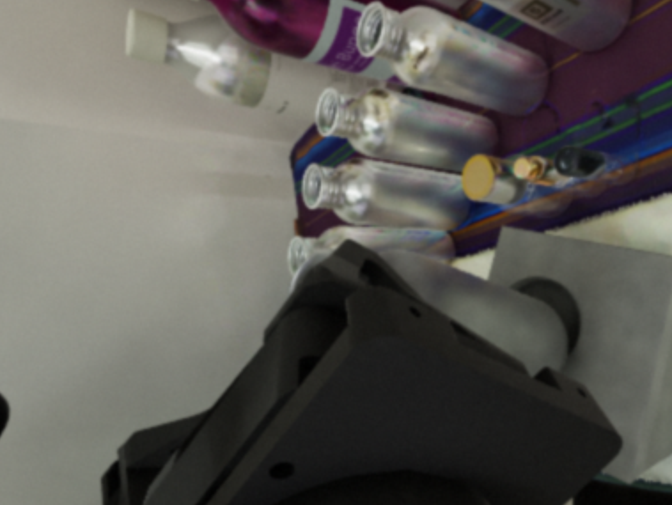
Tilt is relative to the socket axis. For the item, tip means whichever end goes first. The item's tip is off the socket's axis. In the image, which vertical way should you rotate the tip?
Up

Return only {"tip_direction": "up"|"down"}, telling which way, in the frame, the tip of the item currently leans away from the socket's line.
{"tip_direction": "down"}

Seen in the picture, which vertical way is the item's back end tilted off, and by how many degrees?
Up, 1.9°

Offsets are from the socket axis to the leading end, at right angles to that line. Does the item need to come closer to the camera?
Yes.

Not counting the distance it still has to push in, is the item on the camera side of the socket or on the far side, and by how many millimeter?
On the far side, 1.7 mm.

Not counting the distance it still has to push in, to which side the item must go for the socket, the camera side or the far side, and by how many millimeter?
To the camera side, 1.7 mm.

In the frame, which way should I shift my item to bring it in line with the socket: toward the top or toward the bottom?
top

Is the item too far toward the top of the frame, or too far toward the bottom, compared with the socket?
Too far toward the bottom

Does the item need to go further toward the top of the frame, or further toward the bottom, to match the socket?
Further toward the top

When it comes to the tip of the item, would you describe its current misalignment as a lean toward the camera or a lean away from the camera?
Toward
